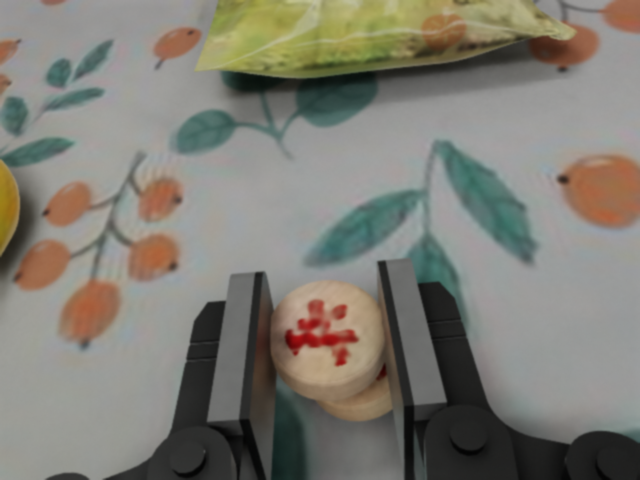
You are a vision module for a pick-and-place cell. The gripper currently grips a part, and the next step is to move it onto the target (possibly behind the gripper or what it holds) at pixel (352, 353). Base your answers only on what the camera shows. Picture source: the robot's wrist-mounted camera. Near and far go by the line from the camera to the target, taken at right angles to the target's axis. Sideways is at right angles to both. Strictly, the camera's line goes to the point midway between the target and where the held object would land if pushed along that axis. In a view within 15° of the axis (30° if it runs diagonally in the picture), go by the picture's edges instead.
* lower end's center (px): (329, 349)
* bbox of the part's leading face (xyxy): [273, 300, 387, 403]
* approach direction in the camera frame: [0.24, 0.60, 0.77]
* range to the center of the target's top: 13.3 cm
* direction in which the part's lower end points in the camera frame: [0.09, 0.62, 0.78]
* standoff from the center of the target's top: 4.1 mm
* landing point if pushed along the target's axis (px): (333, 357)
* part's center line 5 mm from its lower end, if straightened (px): (324, 338)
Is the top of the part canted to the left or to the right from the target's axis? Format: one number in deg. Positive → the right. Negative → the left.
8
